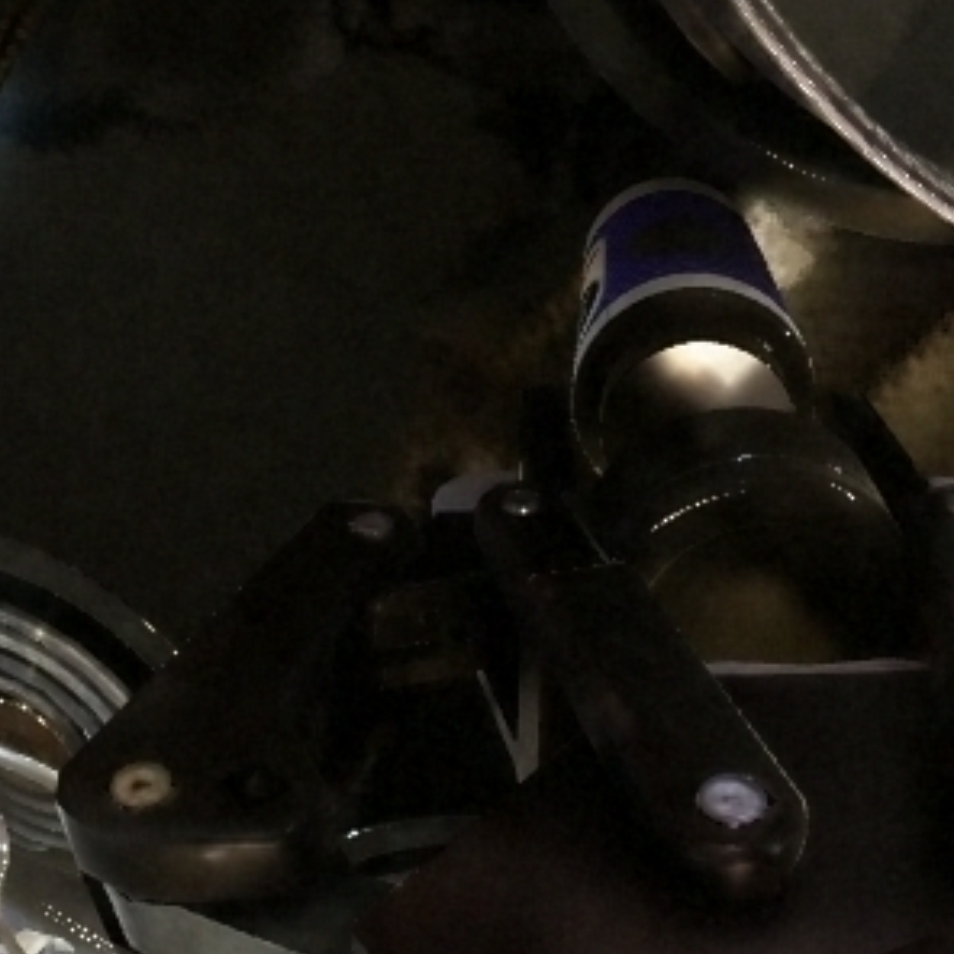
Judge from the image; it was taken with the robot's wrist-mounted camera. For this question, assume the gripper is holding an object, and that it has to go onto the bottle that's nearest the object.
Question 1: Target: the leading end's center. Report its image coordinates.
(727, 543)

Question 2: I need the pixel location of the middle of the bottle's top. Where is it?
(699, 434)

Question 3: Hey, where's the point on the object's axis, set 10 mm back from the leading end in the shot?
(740, 586)

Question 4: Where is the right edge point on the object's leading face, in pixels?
(875, 510)

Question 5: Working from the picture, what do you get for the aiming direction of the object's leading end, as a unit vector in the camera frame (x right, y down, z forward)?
[-0.04, -0.45, 0.89]

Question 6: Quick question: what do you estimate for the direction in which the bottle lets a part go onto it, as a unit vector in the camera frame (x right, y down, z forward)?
[0.06, -0.42, 0.90]

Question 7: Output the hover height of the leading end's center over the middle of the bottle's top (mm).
34 mm

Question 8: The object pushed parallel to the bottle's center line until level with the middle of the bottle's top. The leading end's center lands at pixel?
(709, 434)

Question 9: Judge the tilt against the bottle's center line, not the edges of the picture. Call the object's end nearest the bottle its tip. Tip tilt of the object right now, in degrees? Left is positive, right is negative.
+5°

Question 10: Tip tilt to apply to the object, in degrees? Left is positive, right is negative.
-5°

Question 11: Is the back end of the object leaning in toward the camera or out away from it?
away

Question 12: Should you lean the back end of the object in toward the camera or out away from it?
toward
